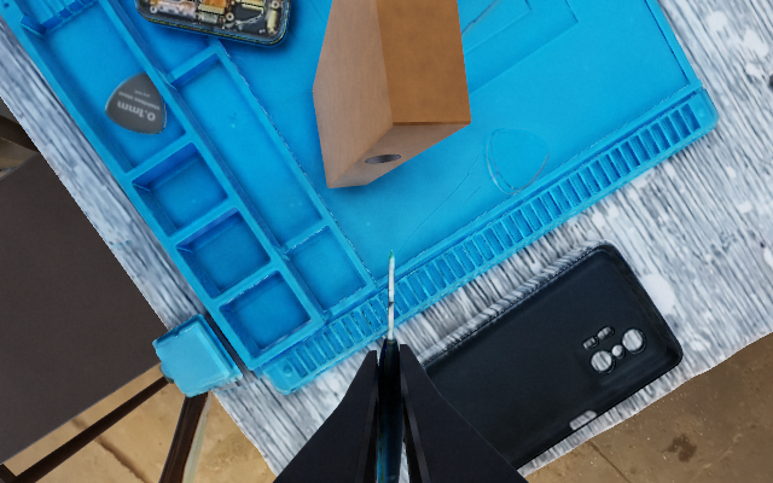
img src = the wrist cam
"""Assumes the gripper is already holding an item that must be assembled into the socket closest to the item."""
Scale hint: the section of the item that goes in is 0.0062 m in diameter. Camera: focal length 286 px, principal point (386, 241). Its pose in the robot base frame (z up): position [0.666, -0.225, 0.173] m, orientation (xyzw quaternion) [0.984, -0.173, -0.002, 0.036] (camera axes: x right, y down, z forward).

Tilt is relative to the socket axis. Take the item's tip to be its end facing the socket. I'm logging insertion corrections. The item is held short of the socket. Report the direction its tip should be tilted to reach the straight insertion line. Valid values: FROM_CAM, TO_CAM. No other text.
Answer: TO_CAM
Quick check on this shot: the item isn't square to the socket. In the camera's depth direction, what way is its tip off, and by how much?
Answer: Away from the camera, 7°
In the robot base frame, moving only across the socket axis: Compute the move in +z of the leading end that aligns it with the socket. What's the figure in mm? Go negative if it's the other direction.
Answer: +4
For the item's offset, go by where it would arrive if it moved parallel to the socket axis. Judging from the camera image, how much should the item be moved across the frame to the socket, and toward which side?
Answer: 2 mm toward the right
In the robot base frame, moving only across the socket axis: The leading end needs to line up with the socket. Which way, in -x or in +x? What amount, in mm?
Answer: +x, 1 mm
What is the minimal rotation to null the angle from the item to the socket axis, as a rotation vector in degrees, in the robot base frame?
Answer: [6, -1, 9]
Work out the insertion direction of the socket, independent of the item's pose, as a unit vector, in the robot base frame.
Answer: [0.20, 0.98, 0.00]
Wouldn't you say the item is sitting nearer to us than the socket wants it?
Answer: No
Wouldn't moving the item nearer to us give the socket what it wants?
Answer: Yes
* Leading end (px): (391, 250)
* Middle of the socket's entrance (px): (383, 159)
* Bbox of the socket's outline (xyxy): [366, 154, 399, 163]
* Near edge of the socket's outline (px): (382, 155)
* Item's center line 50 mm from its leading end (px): (389, 382)
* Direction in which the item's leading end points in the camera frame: [0.02, -1.00, 0.04]
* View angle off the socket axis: 78 degrees
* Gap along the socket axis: 34 mm
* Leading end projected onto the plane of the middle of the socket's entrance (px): (379, 162)
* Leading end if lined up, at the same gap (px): (396, 250)
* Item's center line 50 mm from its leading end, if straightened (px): (409, 374)
